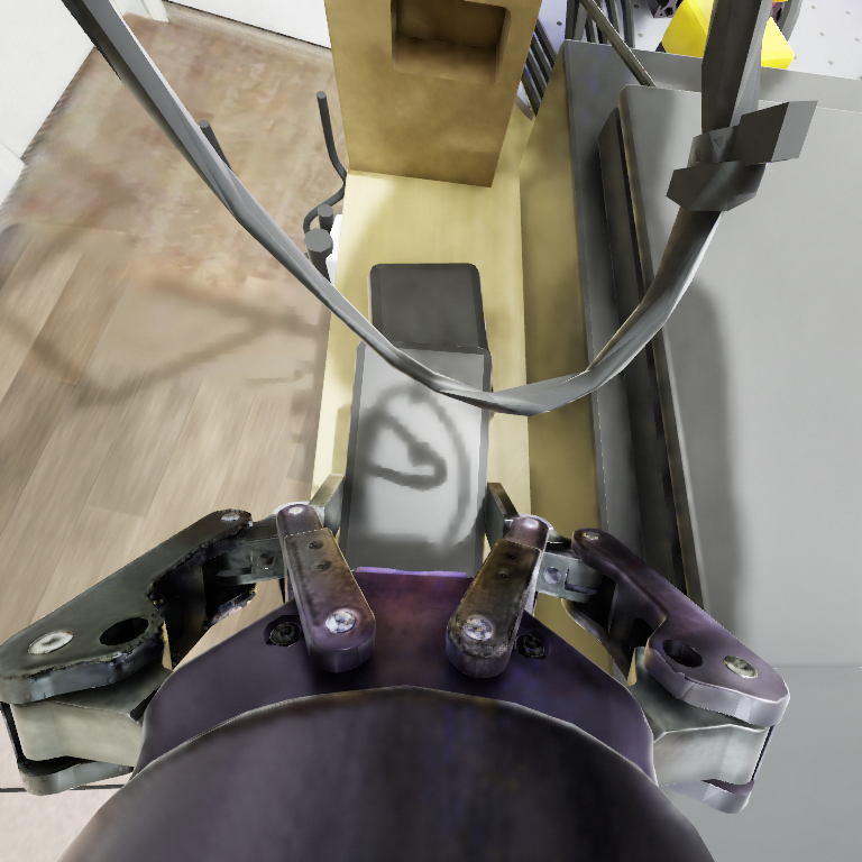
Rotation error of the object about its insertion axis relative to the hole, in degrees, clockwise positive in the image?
-2

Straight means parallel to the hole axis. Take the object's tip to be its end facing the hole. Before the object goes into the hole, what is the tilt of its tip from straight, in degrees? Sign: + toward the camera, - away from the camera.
+5°

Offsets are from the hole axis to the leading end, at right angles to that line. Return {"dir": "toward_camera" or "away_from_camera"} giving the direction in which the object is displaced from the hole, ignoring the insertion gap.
{"dir": "away_from_camera"}

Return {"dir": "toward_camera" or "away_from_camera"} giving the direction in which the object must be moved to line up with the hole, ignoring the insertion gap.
{"dir": "toward_camera"}

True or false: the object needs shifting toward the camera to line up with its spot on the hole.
True
